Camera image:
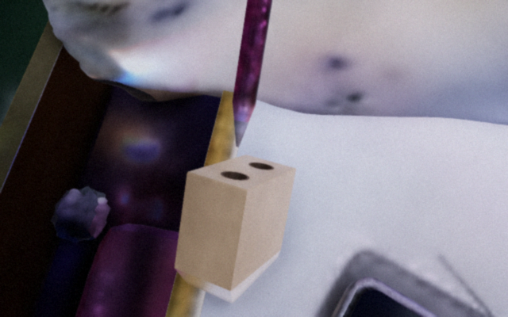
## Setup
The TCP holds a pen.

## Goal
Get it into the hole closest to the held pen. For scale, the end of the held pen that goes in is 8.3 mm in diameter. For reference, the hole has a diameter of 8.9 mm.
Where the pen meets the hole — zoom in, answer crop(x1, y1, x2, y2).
crop(160, 80, 320, 240)
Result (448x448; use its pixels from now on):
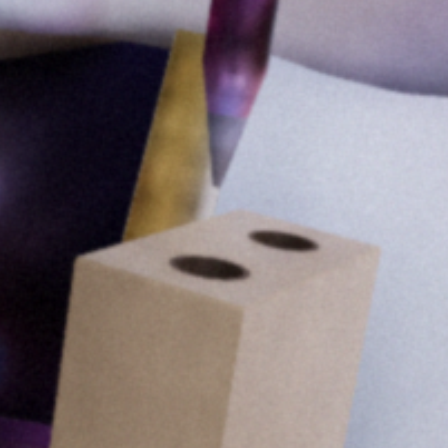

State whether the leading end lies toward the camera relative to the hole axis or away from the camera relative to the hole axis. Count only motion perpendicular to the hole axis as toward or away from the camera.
Toward

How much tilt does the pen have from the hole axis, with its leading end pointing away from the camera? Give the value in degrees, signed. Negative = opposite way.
-6.0

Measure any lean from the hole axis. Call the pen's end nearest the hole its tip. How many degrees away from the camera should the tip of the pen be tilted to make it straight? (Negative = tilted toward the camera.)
6.0°

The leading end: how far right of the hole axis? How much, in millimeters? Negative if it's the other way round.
-0.8
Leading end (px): (216,186)
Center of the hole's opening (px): (209,267)
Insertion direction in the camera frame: [-0.16, 0.96, 0.23]
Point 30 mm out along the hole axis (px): (247,34)
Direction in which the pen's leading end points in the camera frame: [-0.15, 0.98, 0.13]
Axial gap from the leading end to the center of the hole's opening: 11.3 mm
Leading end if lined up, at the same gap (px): (223,181)
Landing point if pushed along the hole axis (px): (202,274)
